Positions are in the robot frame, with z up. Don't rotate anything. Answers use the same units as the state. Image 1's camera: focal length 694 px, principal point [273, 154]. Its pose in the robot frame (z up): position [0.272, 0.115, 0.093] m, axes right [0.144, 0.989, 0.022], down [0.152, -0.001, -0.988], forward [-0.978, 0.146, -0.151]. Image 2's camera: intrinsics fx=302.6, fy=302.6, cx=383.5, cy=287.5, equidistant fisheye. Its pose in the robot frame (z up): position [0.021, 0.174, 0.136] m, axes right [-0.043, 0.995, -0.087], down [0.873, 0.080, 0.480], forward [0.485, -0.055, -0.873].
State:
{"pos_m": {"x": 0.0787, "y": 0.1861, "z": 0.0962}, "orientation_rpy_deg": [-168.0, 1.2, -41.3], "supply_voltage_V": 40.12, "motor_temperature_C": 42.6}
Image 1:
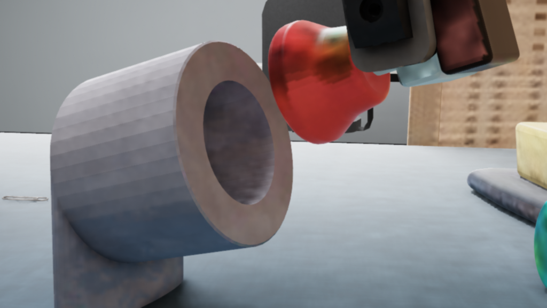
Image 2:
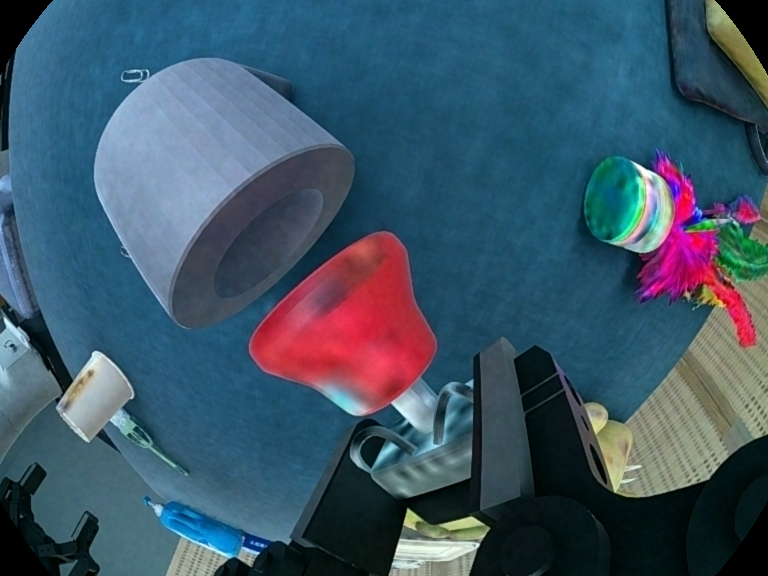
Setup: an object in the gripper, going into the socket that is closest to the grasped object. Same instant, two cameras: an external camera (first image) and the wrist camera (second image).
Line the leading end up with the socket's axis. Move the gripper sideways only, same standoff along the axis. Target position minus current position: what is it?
{"x": 0.0102, "y": -0.0032, "z": -0.0130}

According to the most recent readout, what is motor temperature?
42.6 C
